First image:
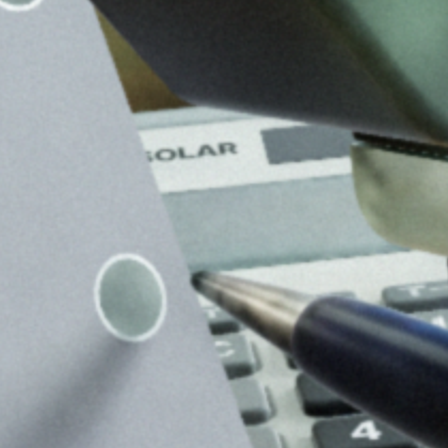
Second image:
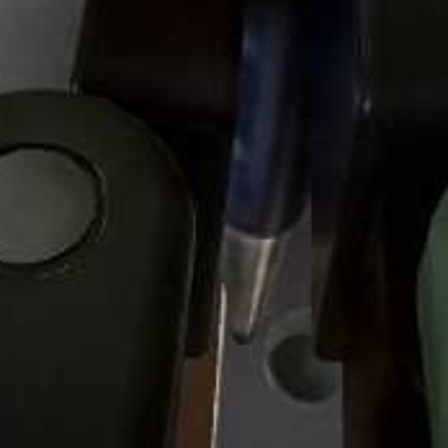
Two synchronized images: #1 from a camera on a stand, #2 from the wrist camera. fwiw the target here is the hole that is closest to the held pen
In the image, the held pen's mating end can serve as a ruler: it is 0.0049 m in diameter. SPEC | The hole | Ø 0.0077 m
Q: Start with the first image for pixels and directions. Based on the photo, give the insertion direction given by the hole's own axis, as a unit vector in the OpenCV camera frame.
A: [-0.63, 0.26, 0.73]

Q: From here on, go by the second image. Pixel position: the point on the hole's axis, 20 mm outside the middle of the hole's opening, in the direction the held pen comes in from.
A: (325, 311)

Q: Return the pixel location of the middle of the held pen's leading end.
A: (241, 340)

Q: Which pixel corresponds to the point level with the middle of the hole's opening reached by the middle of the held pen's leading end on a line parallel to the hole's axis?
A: (241, 346)

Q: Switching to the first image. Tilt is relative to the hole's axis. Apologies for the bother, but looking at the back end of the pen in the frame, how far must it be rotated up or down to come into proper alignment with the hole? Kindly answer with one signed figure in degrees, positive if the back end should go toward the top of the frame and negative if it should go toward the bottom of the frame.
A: +28°

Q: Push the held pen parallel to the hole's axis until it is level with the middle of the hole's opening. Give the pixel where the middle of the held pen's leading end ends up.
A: (178, 282)

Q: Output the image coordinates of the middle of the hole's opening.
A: (130, 297)

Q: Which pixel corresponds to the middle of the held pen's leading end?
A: (194, 277)

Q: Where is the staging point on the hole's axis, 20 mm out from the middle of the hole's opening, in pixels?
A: (259, 262)

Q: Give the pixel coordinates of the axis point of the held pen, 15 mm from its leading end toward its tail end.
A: (300, 325)

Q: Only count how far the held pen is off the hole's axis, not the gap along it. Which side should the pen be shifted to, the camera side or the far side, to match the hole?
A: The camera side, 6.4 mm.

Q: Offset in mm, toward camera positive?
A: -6.4 mm

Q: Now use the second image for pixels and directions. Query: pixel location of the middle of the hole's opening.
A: (310, 357)
